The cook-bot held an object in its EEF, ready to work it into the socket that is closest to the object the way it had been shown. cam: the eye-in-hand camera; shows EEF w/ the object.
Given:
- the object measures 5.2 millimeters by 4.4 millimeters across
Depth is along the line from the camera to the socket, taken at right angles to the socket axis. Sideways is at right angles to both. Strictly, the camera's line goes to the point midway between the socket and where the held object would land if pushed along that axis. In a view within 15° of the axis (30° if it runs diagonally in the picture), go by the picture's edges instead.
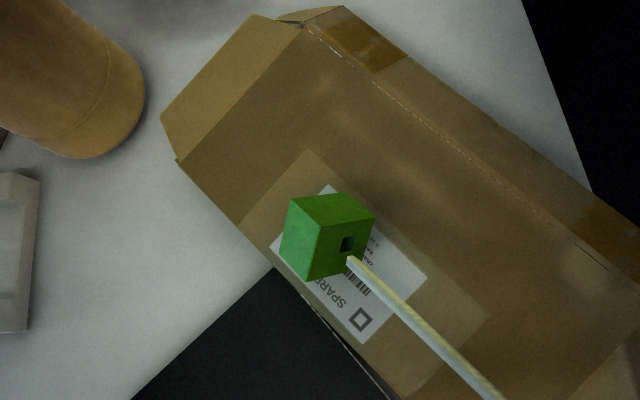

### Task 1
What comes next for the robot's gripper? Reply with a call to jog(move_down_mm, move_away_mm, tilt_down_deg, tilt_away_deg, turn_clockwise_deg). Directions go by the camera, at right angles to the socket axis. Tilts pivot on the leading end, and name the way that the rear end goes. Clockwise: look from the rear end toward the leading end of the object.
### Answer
jog(-4.7, 2.1, 0, 7, 3)
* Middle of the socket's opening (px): [347, 244]
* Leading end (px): [349, 259]
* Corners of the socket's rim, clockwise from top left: [343, 237], [356, 235], [351, 250], [338, 253]
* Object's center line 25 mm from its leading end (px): [382, 291]
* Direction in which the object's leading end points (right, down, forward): [-0.50, -0.43, 0.75]
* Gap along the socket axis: 8.1 mm
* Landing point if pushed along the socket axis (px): [338, 249]
